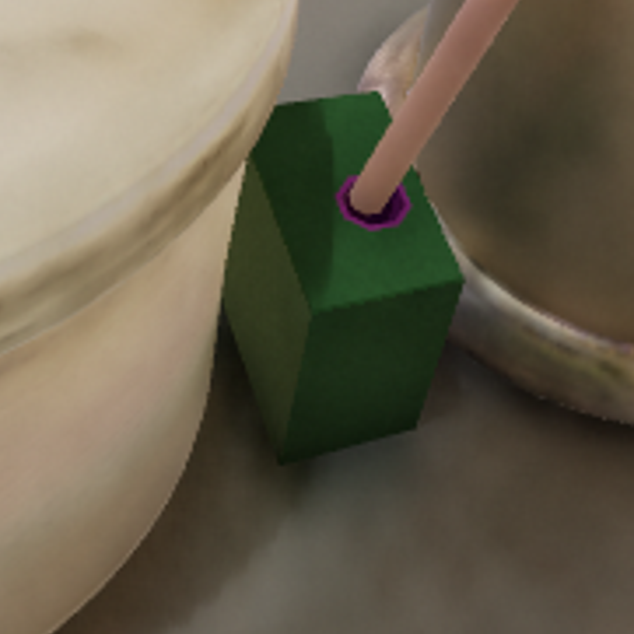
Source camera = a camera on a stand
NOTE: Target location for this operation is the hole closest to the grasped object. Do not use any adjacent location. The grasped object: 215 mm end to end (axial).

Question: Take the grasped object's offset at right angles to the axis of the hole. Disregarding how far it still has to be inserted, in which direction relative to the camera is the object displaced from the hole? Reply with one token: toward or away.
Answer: toward

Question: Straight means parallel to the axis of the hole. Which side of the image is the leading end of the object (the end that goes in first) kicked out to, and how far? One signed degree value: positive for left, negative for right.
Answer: 10°

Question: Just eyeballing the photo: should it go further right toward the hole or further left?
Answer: It should go further right.

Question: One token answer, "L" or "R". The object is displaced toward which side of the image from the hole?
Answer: L

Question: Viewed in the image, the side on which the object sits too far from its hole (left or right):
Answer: Left

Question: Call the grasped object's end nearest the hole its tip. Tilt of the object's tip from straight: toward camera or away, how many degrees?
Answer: Away, 8°

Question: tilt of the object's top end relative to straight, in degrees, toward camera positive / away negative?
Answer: +8°
